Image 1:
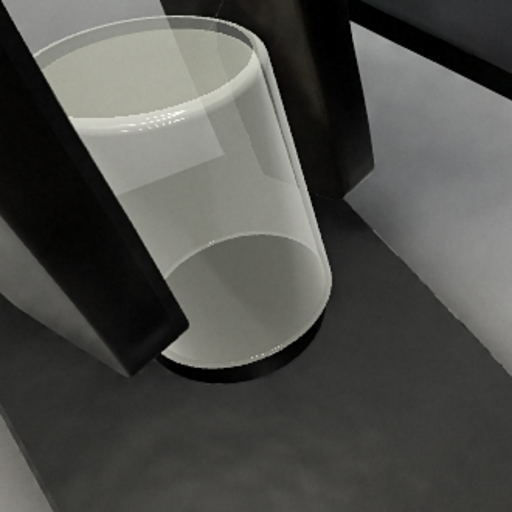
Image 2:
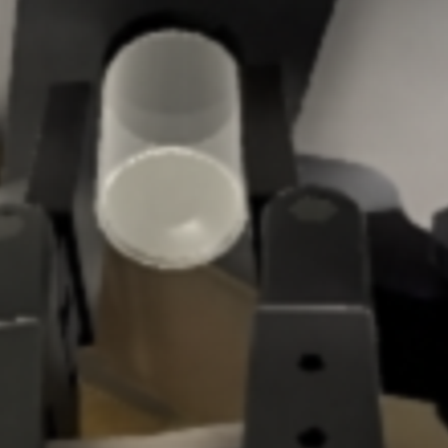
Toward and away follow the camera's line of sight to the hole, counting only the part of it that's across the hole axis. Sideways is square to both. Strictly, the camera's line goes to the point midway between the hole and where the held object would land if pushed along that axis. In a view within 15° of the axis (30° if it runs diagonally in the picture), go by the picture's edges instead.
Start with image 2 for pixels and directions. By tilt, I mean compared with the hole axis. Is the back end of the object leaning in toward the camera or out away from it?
toward
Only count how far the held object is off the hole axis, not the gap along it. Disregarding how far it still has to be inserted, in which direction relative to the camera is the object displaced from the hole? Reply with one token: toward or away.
away
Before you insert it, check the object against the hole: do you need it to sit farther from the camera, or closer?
Closer
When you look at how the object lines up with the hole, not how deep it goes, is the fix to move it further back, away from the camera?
No
